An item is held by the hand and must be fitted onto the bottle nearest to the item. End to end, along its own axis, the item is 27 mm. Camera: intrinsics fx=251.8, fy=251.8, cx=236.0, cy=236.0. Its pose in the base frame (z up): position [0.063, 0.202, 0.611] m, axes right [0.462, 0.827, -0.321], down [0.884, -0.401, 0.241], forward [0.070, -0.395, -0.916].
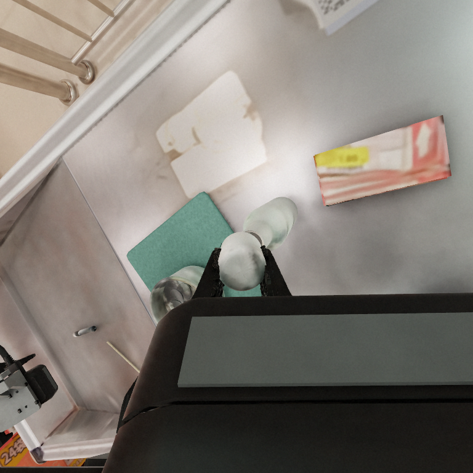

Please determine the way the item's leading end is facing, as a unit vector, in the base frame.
[-0.15, -0.27, -0.95]

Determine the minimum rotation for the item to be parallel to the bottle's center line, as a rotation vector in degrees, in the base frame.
[16, -9, 0]

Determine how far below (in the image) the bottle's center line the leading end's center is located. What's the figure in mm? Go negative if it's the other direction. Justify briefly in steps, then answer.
Leading end at (241, 252), bottle at (250, 243)
Gap along the axis ≈ 20.0 mm
Pushed straight on, it lands at (250, 242)
Its miss has a component of 0.6 px toward the top of the picture
Scale that way ≈ 1.5 px/mm
Offset = 0.6 / 1.5 = 0.4 mm
Answer: -0.4

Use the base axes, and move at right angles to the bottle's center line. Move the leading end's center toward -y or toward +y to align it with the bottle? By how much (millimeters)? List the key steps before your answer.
Move to the right ≈ 0.1 mm, along [0.49, 0.87, 0.00]
Move toward the bottom of the picture ≈ 0.4 mm, along [0.87, -0.49, 0.00]
y: 0.1 × 0.87 + 0.4 × -0.49 = -0.1 mm
Answer: 0.1 mm -y

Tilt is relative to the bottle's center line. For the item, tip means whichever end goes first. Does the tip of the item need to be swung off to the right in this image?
Yes.

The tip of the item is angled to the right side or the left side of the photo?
It is angled to the left side.

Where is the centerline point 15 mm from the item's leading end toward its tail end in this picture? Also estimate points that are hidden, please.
(241, 261)

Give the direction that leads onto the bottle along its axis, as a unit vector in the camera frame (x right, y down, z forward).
[0.32, -0.24, 0.92]

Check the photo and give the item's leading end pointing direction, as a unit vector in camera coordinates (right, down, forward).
[0.01, -0.26, 0.97]

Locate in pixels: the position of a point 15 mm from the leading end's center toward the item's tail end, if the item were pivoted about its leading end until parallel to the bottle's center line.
(232, 260)
